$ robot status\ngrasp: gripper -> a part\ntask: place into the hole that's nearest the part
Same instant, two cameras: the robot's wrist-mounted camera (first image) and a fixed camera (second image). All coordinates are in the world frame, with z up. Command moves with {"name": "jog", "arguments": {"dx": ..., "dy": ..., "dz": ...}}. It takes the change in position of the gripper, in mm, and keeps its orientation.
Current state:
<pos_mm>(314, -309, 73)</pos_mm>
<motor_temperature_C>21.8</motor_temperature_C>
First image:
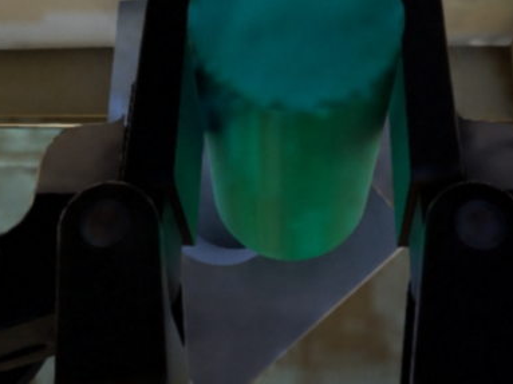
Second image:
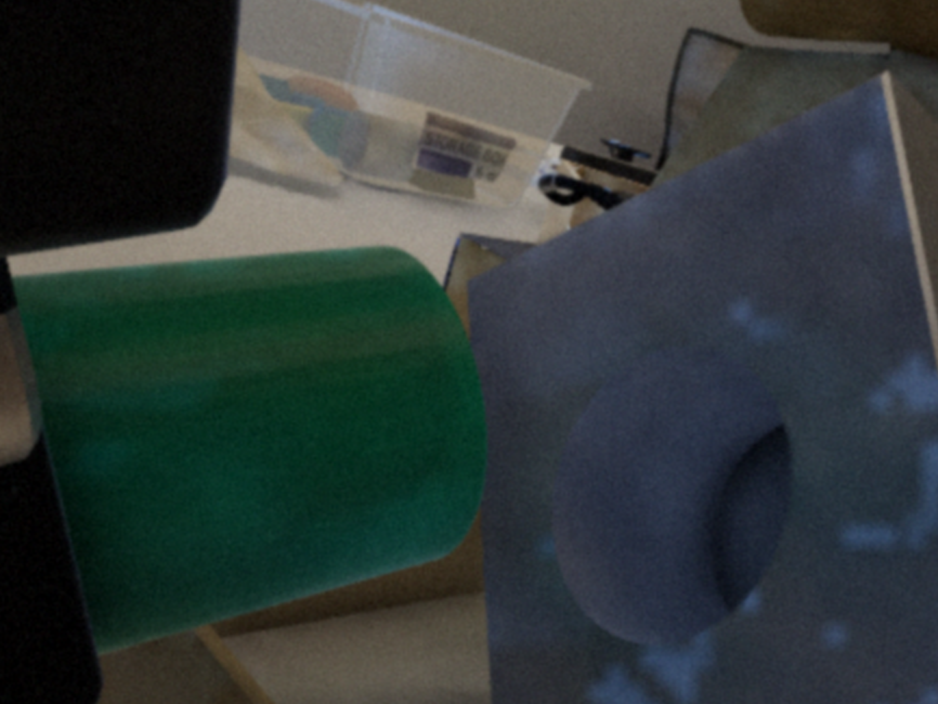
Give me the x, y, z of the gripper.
(314, -309, 73)

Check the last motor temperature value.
21.8 C

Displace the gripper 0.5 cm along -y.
{"name": "jog", "arguments": {"dx": 0, "dy": -5, "dz": 0}}
